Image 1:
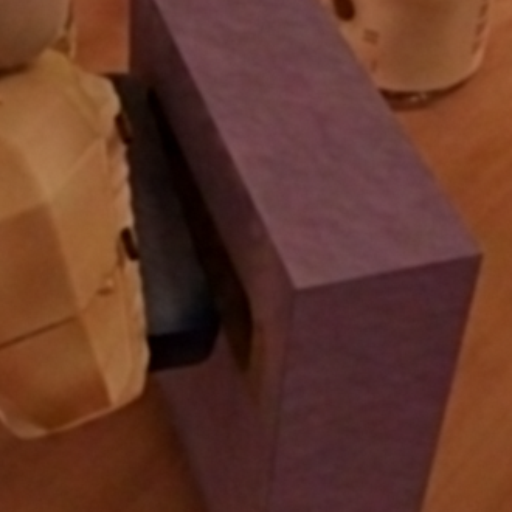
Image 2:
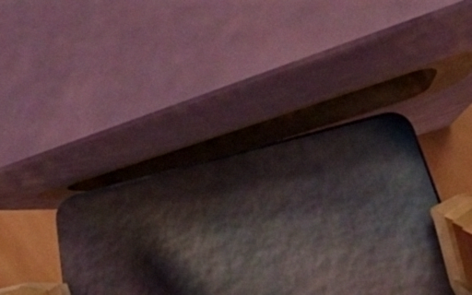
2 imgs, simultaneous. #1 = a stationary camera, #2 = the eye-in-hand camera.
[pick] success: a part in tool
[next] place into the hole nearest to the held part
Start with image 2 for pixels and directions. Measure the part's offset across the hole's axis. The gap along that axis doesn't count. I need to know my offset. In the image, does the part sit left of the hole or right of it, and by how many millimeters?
Left of it, 4 mm
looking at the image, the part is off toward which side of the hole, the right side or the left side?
the left side
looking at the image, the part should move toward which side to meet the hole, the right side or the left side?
the right side
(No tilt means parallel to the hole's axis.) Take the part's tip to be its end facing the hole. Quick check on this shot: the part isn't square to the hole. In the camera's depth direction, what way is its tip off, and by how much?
Away from the camera, 4°
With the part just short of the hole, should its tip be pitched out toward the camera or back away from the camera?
Out toward the camera
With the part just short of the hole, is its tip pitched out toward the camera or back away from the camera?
Back away from the camera
